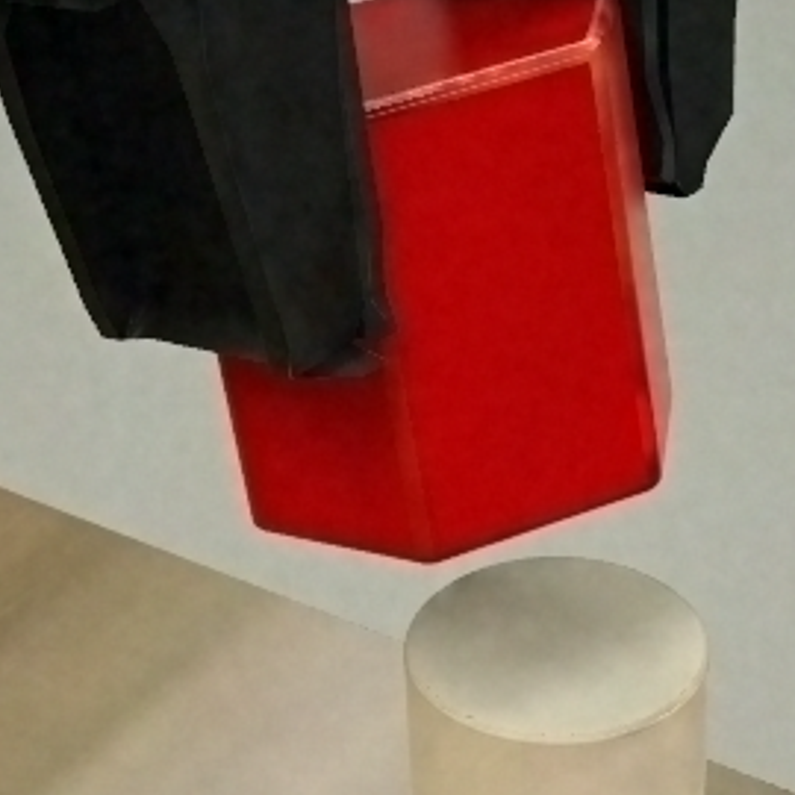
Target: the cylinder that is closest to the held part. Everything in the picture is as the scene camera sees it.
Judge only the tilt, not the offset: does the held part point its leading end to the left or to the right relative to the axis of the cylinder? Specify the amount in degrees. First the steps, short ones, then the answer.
Leading end at (467, 466)
30 mm back along its center line: (413, 153)
If it were straight, that would be at (460, 172)
The difference has a component of 48.1 px to the left
At about 11.54 px/mm, that's 48.1 / 11.54 = 4.2 mm
Its rear end leans asin(4.2 / 30) = 8° that way, so its leading end points to the right
=> right, 8°
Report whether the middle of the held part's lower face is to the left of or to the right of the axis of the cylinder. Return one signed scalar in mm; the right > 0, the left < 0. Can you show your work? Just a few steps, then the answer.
Leading end at (467, 466), cylinder at (557, 642)
Gap along the axis ≈ 15.8 mm
Pushed straight on, it lands at (470, 603)
Its miss has a component of 86.1 px to the left
Scale that way ≈ 10.4 px/mm
Offset = 86.1 / 10.4 = 8.3 mm
=> -8.3
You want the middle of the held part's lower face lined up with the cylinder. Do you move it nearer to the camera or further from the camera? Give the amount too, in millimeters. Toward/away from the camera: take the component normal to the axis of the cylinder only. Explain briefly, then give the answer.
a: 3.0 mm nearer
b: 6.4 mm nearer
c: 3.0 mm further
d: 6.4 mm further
Leading end at (467, 466), cylinder at (557, 642)
Gap along the axis ≈ 15.8 mm
Pushed straight on, it lands at (470, 603)
Its miss has a component of 39.7 px further from the camera
Scale that way ≈ 6.25 px/mm
Offset = 39.7 / 6.25 = 6.4 mm
=> b
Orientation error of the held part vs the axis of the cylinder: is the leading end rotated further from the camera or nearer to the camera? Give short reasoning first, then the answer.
If it were straight, the held part would be seen about 57° from end-on
It's seen about 68° from end-on
Its rear end leans 68 - 57 = 11° further from the camera, so its leading end points nearer to the camera
=> nearer
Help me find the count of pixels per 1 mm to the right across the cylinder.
10.5
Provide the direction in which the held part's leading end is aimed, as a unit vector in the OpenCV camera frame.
[0.16, 0.87, 0.46]
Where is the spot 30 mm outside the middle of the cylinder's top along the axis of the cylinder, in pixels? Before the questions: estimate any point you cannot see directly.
(558, 369)
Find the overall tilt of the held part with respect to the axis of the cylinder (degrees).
13°
